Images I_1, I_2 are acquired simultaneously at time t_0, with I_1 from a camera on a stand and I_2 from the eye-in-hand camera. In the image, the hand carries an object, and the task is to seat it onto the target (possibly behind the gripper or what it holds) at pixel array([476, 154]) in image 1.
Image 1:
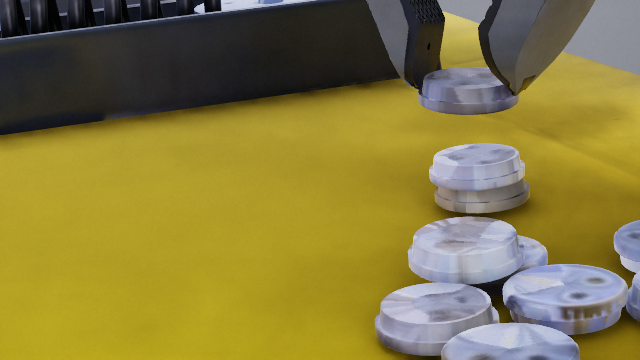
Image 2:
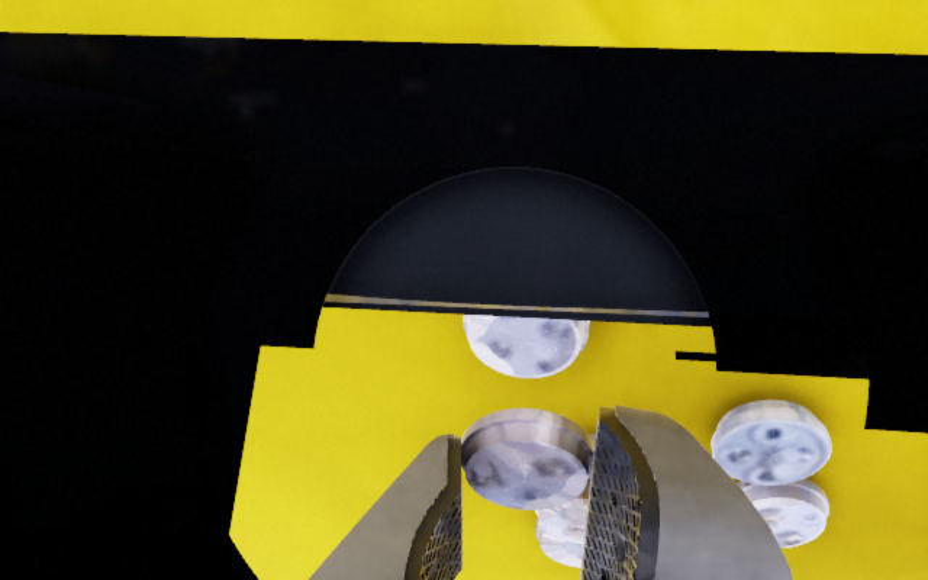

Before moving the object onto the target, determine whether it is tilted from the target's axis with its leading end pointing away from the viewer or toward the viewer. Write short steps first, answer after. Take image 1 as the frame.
Leading end at [468, 102]
10 mm back along its center line: [468, 64]
If it were straight, that would be at [466, 64]
The difference has a component of 0.3 px toward the viewer
At about 0.79 px/mm, that's 0.3 / 0.79 = 0.4 mm
Its rear end leans asin(0.4 / 10) = 2° that way, so its leading end points away from the viewer
=> Away
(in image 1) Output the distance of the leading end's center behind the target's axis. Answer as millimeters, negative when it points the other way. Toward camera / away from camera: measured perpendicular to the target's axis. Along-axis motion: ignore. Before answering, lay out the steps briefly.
Image 1: leading end at [468, 102], target at [476, 154]
Image 2: leading end at [526, 448], target at [523, 340]
Let g be the gap along the axis, d the offset away from image 1's camera, and s the offset to the right in image 1
s ≈ -1.3 mm
In image 1 it looks 13.6 mm out along the axis: 0.96 g + 0.27 d = 13.6
In image 2 it looks 20.8 mm out along the axis: 0.71 g - 0.65 d - 0.26 s = 20.8
Solving: g = 17.6 mm, d = -12.2 mm
=> -12.2
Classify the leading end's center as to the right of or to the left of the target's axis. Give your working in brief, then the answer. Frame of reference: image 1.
Leading end at [468, 102], target at [476, 154]
Gap along the axis ≈ 17.6 mm
Pushed straight on, it lands at [471, 167]
Its miss has a component of 4.8 px to the left
Scale that way ≈ 3.77 px/mm
Offset = 4.8 / 3.77 = 1.3 mm
=> Left
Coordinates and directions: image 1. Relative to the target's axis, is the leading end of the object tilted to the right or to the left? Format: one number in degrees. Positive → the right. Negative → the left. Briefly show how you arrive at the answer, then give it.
Leading end at [468, 102]
10 mm back along its center line: [468, 64]
If it were straight, that would be at [466, 64]
The difference has a component of 1.8 px to the right
At about 3.92 px/mm, that's 1.8 / 3.92 = 0.5 mm
Its rear end leans asin(0.5 / 10) = 3° that way, so its leading end points to the left
=> -3
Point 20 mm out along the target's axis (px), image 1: [472, 82]
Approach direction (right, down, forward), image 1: [0.08, 0.96, 0.28]
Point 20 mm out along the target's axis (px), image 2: [513, 417]
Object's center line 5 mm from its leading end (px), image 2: [525, 470]
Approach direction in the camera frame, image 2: [0.15, -0.66, 0.74]
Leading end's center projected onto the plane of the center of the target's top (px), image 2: [534, 381]
